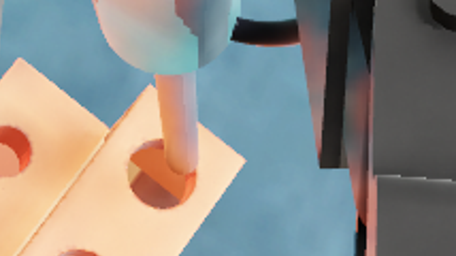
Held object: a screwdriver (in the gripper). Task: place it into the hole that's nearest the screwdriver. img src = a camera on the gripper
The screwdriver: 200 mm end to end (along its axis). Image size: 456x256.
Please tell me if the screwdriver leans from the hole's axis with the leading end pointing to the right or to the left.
Right

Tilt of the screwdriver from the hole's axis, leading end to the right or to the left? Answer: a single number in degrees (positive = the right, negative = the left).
+15

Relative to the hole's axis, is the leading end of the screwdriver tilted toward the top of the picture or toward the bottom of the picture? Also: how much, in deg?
1° down

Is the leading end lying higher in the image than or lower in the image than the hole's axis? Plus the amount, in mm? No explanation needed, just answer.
0.3 mm higher

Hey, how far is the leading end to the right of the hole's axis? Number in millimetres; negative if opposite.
+3.3

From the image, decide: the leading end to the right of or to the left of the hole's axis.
Right

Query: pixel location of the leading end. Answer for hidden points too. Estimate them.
(183, 169)

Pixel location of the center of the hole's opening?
(161, 173)

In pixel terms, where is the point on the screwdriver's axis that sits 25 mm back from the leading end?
(180, 135)

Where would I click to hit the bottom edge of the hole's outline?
(162, 208)

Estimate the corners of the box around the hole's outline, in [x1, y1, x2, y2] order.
[128, 139, 195, 208]

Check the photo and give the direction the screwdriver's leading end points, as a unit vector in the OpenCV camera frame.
[0.05, 0.39, 0.92]

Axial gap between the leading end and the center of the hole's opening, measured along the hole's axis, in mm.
2.7 mm

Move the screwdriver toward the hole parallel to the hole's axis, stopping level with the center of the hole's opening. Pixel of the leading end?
(179, 172)
